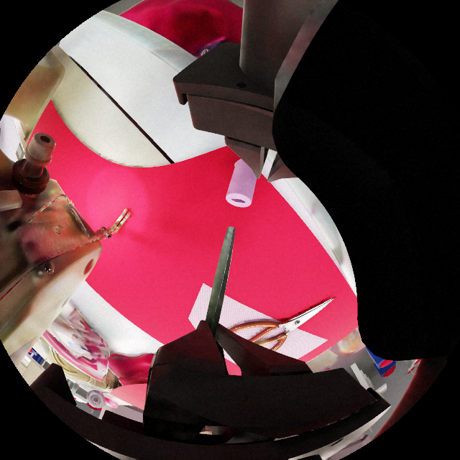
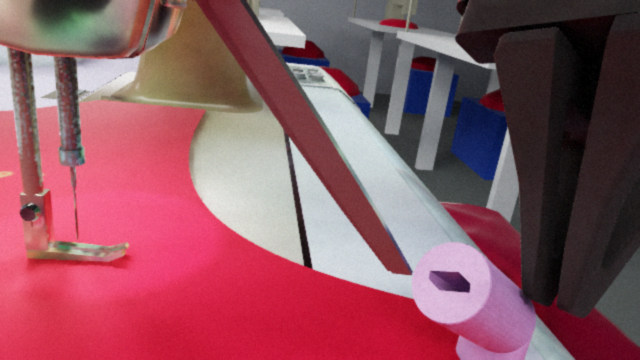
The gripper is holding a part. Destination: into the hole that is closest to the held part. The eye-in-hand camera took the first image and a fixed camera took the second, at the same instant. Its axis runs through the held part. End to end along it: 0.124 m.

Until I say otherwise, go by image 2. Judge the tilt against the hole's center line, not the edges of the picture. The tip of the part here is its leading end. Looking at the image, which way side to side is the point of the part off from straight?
Left

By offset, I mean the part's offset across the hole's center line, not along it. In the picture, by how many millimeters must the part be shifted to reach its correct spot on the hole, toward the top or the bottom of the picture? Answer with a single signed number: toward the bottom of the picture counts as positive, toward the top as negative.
-4.3 mm

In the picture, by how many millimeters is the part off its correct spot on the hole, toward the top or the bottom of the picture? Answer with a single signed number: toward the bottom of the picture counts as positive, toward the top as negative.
+4.3 mm

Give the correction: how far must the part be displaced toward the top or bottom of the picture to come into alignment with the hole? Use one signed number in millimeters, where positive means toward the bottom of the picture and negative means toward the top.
-4.3 mm

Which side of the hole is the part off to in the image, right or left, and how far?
Left, 2.6 mm

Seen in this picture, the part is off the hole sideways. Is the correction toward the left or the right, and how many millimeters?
Toward the right, 2.6 mm

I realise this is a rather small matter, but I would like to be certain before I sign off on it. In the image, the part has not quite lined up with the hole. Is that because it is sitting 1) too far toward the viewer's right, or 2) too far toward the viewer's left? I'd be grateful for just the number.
2

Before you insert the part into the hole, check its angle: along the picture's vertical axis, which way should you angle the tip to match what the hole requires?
Up
